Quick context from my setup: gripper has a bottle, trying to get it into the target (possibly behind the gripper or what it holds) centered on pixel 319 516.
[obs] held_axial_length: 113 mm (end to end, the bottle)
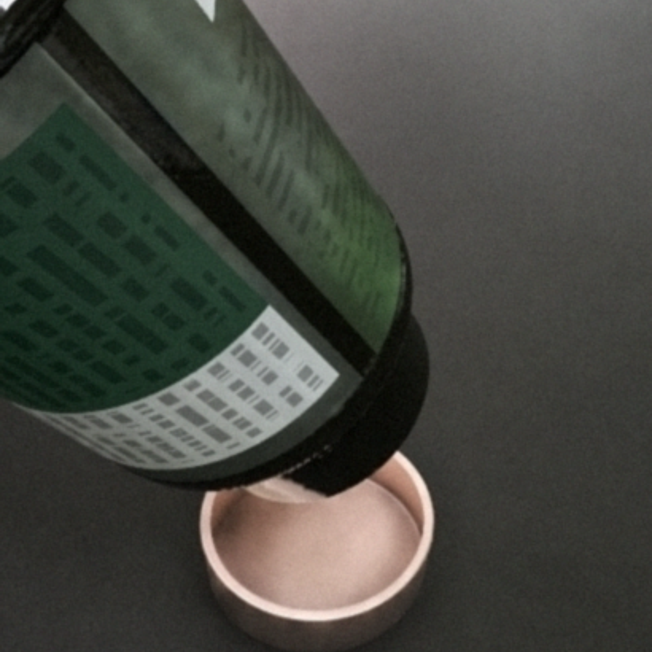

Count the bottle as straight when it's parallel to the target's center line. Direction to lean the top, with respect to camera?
Away from the camera.
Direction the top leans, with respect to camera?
Toward the camera.
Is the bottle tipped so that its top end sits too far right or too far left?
left
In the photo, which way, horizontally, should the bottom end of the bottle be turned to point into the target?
Left
